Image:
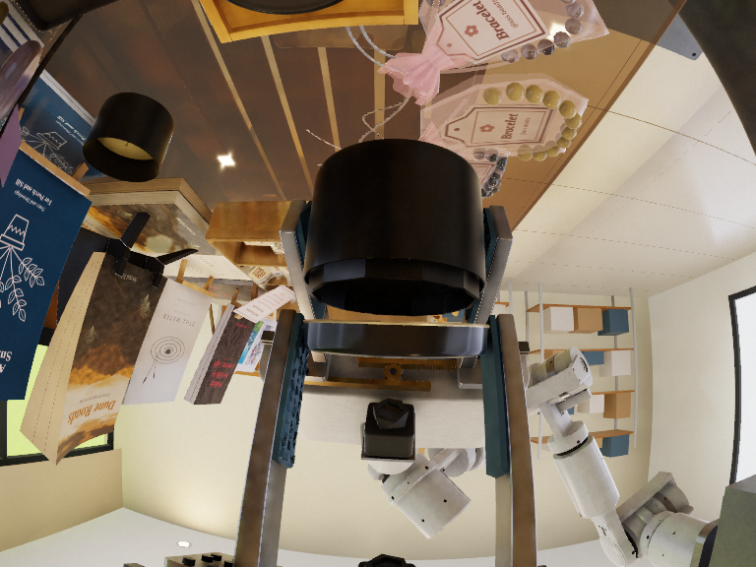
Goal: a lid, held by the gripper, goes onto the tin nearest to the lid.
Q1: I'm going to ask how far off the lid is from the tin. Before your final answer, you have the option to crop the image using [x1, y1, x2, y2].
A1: [210, 160, 530, 480]
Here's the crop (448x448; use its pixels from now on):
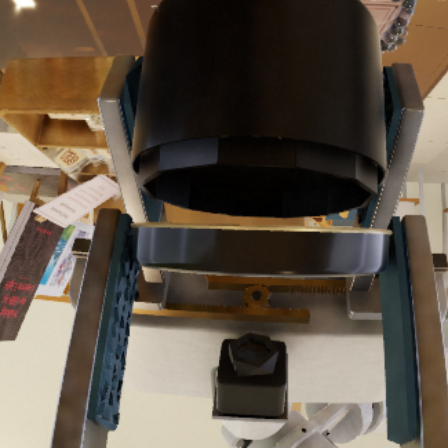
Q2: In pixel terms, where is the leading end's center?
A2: (261, 228)
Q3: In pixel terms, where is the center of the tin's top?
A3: (257, 196)
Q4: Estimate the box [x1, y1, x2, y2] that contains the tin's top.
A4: [140, 163, 377, 218]
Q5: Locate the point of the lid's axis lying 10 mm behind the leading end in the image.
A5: (260, 267)
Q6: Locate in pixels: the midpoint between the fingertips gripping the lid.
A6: (261, 233)
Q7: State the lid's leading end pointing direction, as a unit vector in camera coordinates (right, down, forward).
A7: [0.03, -0.99, 0.13]
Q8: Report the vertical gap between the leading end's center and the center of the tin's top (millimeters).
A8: 6.8 mm
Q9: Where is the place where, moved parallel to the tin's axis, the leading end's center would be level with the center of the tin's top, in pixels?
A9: (262, 203)
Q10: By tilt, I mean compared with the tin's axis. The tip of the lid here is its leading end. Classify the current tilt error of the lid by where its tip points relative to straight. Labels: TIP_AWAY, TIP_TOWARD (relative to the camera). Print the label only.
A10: TIP_TOWARD
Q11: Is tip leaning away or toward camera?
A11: toward
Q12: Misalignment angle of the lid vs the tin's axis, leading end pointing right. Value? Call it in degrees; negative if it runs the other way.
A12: -1
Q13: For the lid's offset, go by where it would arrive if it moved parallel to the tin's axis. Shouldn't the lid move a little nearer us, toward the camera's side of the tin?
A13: Yes
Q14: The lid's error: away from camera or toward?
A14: Away from the camera.
